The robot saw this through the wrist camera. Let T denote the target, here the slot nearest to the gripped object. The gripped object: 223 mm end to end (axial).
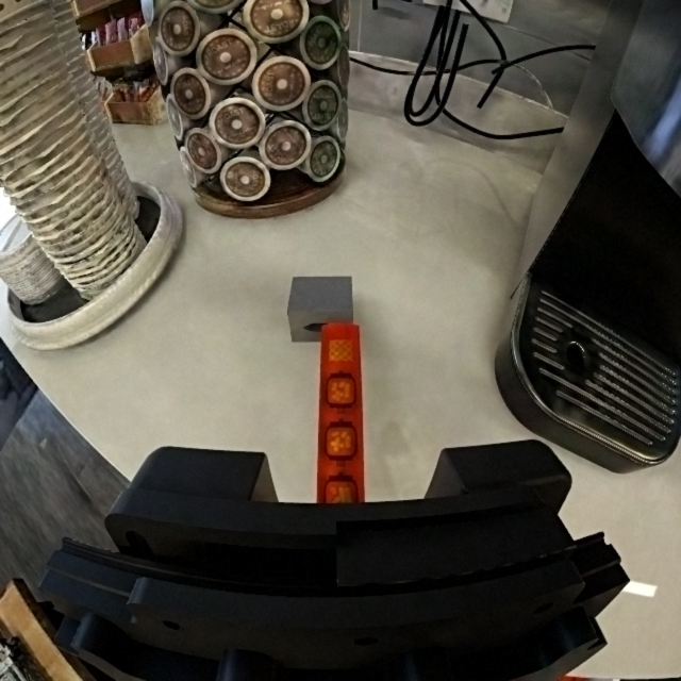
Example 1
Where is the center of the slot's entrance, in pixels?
x=322, y=327

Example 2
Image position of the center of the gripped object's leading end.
x=340, y=325

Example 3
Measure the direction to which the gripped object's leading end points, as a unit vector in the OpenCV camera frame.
[0.00, -0.84, 0.54]

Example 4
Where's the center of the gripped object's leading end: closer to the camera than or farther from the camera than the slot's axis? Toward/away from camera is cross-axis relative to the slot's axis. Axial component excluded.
Closer

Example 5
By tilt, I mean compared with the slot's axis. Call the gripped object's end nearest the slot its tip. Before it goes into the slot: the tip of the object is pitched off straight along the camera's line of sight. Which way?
Toward the lens

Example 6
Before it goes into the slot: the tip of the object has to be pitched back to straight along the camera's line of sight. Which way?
Away from the lens

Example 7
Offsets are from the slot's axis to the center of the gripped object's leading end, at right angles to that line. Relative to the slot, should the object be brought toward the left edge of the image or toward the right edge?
It should be brought toward the left edge.
